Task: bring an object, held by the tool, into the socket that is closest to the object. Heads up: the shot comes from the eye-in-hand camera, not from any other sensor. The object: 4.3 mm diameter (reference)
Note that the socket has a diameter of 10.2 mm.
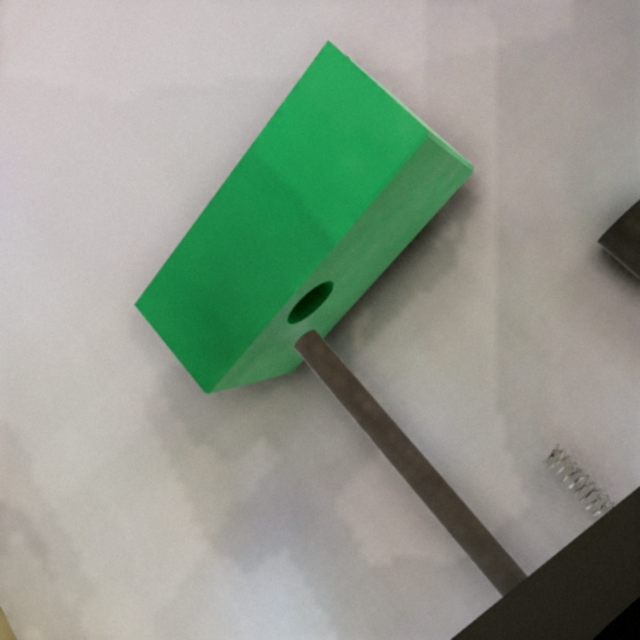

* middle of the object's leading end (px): [305, 339]
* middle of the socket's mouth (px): [310, 302]
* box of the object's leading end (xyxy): [294, 329, 316, 349]
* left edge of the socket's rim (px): [288, 323]
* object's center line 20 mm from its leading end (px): [389, 438]
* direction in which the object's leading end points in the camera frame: [-0.62, -0.71, 0.34]
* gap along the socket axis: 6.1 mm
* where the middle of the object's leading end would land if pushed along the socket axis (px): [280, 311]
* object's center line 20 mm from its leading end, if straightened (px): [392, 437]
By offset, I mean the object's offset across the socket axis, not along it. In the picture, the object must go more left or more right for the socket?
More right
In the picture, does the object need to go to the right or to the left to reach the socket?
It needs to go to the right.
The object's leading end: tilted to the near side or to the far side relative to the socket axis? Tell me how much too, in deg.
4° to the far side
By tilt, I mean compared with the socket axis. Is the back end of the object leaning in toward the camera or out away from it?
toward
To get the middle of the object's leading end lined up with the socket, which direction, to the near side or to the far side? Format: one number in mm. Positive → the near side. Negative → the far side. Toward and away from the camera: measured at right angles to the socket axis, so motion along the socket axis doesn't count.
-7.0
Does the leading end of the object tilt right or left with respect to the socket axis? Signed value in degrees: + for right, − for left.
1
